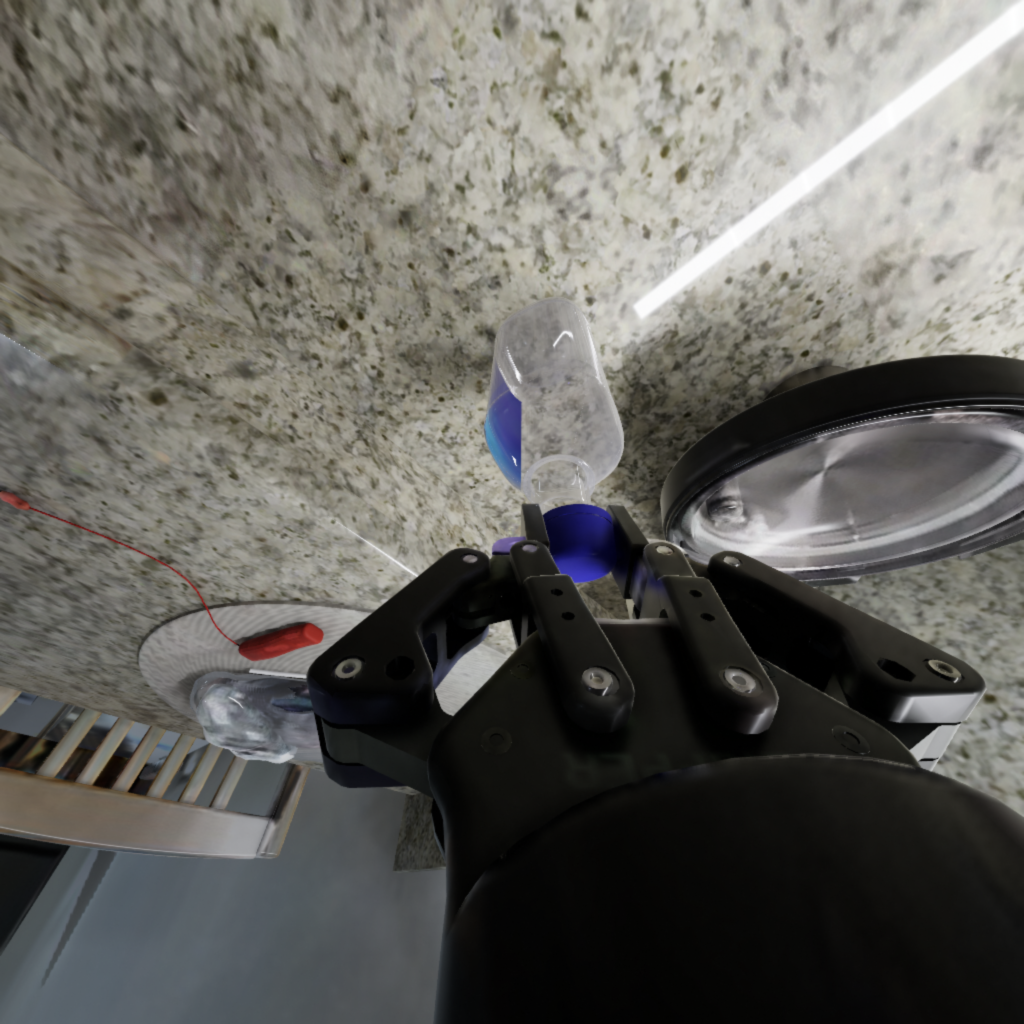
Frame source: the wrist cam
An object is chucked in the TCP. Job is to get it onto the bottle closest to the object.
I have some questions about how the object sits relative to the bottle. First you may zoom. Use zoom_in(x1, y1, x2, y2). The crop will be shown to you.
zoom_in(510, 460, 650, 600)
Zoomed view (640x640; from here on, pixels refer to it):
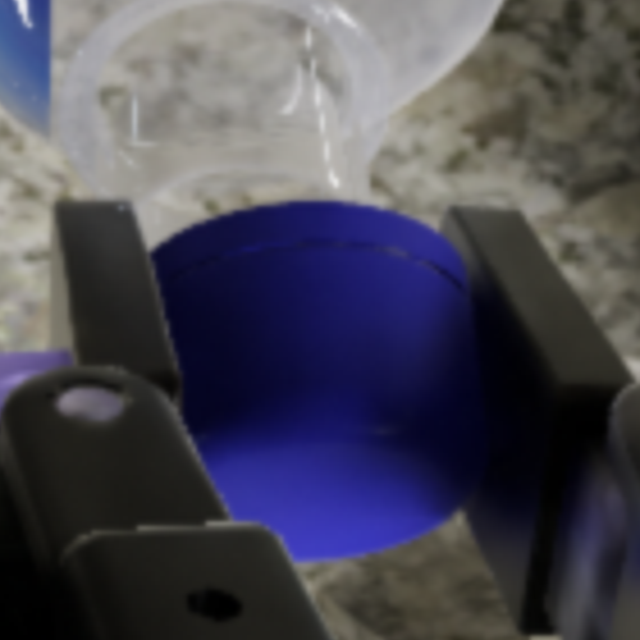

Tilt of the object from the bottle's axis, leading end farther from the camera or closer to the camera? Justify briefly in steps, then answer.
Leading end at (291,295)
10 mm back along its center line: (302,396)
If it were straight, that would be at (302,380)
The difference has a component of 18.7 px farther from the camera
At about 8.0 px/mm, that's 18.7 / 8.0 = 2.3 mm
Its back end leans asin(2.3 / 10) = 13° that way, so its leading end points closer to the camera
Answer: Closer

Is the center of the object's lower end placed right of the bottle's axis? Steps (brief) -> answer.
Leading end at (291,295), bottle at (237,261)
Gap along the axis ≈ 4.7 mm
Pushed straight on, it lands at (287,258)
Its miss has a component of 49.3 px right
Scale that way ≈ 11.34 px/mm
Offset = 49.3 / 11.34 = 4.3 mm
Answer: Yes
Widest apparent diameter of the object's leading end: 347 px
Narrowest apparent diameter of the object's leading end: 178 px
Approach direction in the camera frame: [0.02, -0.69, 0.73]
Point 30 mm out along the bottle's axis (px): (264,530)
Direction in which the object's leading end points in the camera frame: [0.00, -0.84, 0.55]
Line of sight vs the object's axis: 59°
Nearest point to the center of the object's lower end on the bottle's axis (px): (241,298)
